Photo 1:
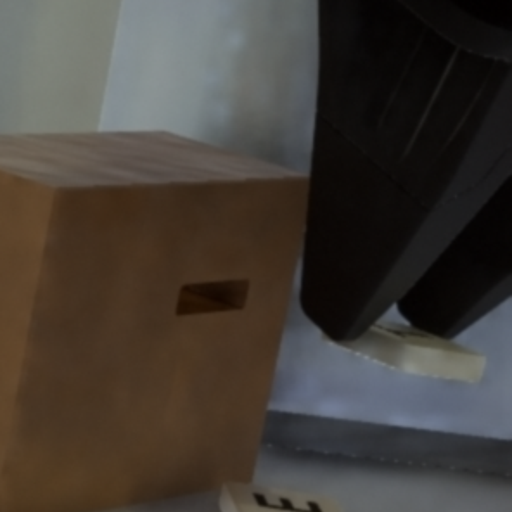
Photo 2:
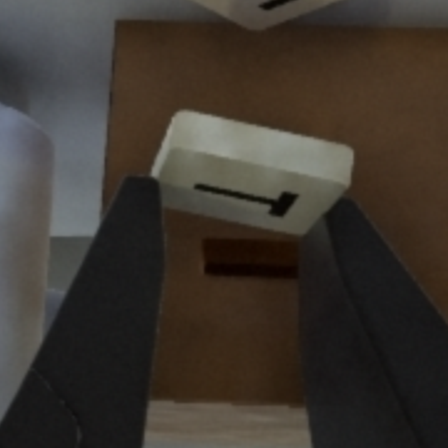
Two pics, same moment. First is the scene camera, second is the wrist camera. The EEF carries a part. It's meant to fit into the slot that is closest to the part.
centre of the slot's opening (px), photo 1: (213, 297)
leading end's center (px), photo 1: (359, 330)
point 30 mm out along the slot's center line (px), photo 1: (366, 348)
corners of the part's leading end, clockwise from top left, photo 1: (323, 310), (403, 323), (395, 349), (315, 337)
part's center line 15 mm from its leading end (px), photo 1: (427, 356)
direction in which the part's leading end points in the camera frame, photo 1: [-0.61, -0.27, 0.74]
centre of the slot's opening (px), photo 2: (274, 259)
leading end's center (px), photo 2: (229, 203)
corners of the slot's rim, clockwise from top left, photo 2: (200, 237), (350, 242), (350, 280), (199, 275)
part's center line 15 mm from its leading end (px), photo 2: (256, 159)
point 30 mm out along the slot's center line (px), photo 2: (279, 180)
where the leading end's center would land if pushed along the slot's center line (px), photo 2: (232, 265)
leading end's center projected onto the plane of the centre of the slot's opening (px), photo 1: (234, 288)

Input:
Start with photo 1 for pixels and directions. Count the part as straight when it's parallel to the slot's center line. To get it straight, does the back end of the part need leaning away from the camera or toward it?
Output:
Away from the camera

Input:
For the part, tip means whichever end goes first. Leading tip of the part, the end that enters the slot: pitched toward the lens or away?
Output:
Away

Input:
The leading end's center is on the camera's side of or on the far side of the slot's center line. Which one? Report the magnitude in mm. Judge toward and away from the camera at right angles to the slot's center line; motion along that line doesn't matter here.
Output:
far side, 5.2 mm

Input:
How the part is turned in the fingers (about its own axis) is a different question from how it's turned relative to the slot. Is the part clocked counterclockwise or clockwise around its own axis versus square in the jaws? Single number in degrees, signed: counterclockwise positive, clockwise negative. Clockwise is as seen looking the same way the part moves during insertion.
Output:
-7

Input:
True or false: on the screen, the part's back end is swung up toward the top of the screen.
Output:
False

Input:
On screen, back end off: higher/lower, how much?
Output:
Lower, 2°

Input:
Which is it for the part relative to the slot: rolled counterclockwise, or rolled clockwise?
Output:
clockwise

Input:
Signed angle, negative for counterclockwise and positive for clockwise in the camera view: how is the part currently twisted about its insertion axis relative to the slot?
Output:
6°
